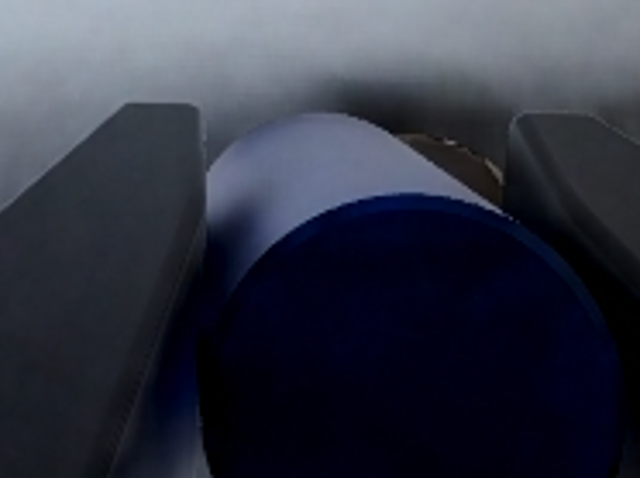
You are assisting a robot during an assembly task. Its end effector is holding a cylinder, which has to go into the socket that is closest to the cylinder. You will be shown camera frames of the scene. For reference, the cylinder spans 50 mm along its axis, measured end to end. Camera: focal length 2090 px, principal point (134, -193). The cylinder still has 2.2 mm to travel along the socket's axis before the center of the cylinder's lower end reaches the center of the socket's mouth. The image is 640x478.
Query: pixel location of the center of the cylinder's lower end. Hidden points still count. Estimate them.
(318, 243)
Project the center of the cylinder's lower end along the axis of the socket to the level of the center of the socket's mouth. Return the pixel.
(317, 239)
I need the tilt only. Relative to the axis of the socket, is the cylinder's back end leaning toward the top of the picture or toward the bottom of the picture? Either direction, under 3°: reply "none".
none
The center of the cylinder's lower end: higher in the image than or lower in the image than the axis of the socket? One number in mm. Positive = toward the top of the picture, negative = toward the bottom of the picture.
2.0
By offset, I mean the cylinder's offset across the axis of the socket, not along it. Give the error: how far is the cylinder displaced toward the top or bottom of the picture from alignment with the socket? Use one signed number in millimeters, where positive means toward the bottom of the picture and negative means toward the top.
-2.0 mm
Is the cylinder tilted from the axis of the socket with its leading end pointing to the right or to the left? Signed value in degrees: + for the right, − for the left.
-3
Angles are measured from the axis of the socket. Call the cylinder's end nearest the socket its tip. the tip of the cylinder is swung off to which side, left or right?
left
